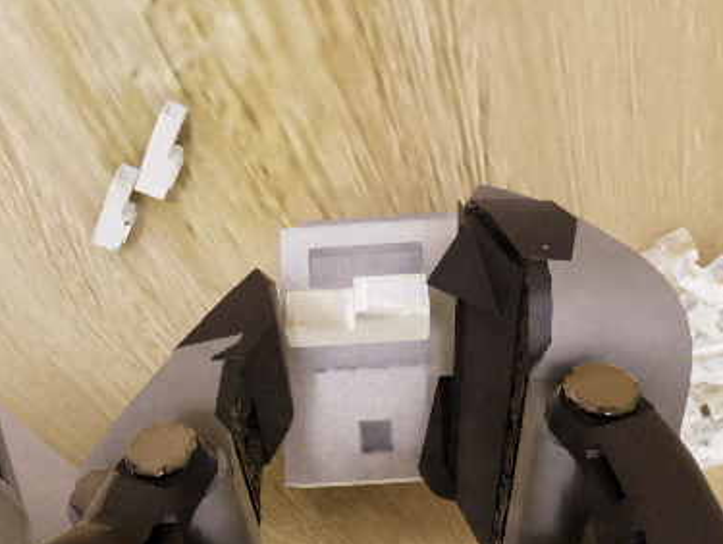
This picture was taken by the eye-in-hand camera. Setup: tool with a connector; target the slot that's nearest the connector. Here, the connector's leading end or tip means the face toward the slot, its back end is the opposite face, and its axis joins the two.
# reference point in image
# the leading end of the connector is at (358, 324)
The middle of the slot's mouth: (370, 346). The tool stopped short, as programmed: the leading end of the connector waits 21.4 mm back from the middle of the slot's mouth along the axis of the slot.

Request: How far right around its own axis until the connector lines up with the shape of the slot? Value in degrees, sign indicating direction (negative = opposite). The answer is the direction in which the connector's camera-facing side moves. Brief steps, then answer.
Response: Across its leading end, its midline runs from (291, 328) to (426, 320)
Matched to the slot, that would run from (291, 328) to (426, 320)
So it's rolled about 0°
Answer: 0
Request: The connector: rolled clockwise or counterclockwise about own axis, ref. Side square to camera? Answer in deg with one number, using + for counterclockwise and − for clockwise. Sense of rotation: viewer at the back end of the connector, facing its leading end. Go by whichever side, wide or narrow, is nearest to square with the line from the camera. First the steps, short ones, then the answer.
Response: Across its leading end, its midline runs from (291, 328) to (426, 320)
Square to the camera, that would run from (291, 332) to (426, 316)
So it's rolled about 4° clockwise
Answer: -4
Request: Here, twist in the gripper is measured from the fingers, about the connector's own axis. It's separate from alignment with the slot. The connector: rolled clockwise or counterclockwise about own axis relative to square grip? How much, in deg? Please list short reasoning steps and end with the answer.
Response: Across its leading end, its midline runs from (291, 328) to (426, 320)
Square in the fingers, that would run from (291, 328) to (426, 320)
So it's rolled about 0°
Answer: 0 degrees
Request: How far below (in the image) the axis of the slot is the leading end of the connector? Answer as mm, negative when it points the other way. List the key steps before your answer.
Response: Leading end at (358, 324), slot at (370, 346)
Gap along the axis ≈ 21.4 mm
Pushed straight in, it lands at (363, 351)
Its miss has a component of 4.9 px down in the image
Scale that way ≈ 4.36 px/mm
Offset = 4.9 / 4.36 = 1.1 mm
Answer: 1.1
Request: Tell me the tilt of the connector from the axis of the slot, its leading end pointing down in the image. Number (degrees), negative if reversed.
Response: 17
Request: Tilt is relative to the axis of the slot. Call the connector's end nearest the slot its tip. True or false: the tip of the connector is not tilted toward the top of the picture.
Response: True
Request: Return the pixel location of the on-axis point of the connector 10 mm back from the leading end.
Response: (354, 293)
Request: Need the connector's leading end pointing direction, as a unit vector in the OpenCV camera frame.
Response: [0.01, 0.51, 0.86]
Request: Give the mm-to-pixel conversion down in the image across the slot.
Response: 4.4
